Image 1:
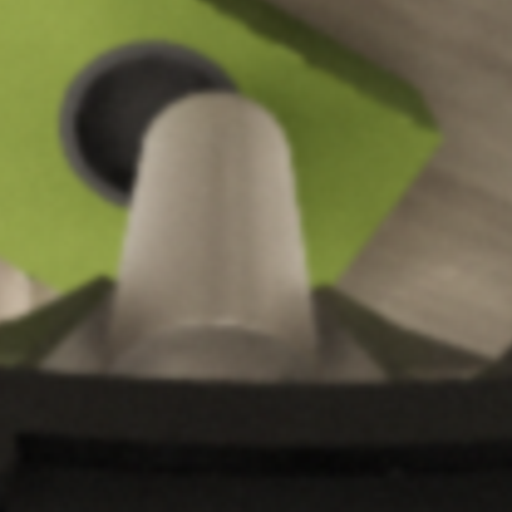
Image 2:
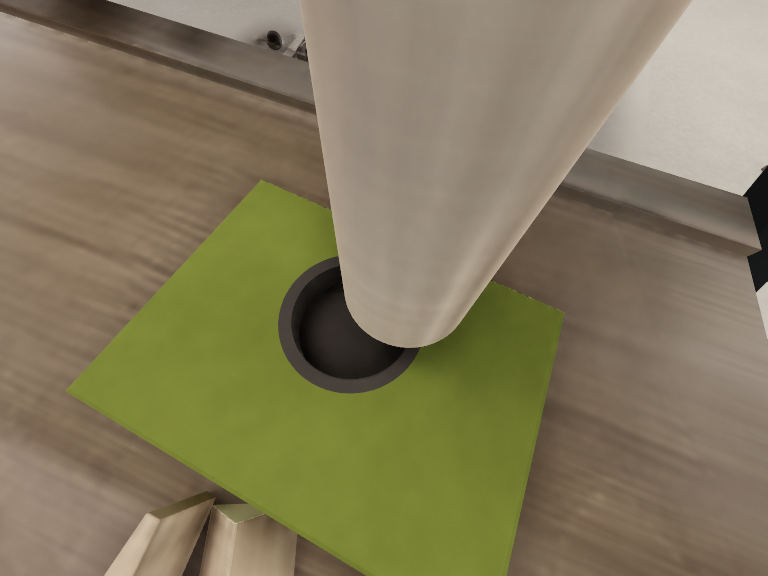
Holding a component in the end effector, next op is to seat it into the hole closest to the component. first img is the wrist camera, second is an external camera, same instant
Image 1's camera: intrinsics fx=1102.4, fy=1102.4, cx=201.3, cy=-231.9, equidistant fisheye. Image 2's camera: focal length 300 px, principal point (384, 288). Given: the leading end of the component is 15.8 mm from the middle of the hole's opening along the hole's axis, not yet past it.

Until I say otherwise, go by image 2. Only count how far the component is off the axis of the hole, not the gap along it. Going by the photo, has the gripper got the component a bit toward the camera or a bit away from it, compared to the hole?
A bit away from the camera, 3 mm.
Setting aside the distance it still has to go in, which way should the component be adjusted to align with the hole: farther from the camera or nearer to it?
Nearer
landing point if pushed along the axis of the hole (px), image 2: (398, 312)
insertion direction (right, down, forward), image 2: [-0.07, 0.43, 0.90]
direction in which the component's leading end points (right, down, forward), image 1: [0.02, -0.03, 1.00]
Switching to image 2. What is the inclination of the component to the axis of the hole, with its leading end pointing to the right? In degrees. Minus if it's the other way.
1.5
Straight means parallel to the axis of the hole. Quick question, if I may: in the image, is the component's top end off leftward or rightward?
It is off 1.5° leftward.
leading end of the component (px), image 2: (406, 288)
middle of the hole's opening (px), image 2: (353, 316)
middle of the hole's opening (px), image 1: (153, 129)
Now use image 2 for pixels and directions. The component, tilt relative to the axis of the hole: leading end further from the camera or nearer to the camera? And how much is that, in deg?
nearer, 2.6°
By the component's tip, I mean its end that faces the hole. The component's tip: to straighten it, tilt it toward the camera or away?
Away, by 2.6°.
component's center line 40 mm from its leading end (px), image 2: (443, 130)
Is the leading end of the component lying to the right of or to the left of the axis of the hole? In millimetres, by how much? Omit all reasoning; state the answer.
right, 13 mm
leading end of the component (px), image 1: (215, 159)
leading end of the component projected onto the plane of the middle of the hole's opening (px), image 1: (214, 128)
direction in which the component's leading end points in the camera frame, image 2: [-0.05, 0.47, 0.88]
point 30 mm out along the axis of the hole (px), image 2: (349, 262)
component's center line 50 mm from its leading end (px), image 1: (212, 276)
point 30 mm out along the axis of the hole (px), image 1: (146, 192)
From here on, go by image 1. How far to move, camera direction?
1 mm away from the camera.
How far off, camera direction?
1 mm too close to the camera.
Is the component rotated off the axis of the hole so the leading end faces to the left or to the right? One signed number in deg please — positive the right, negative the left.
1.1
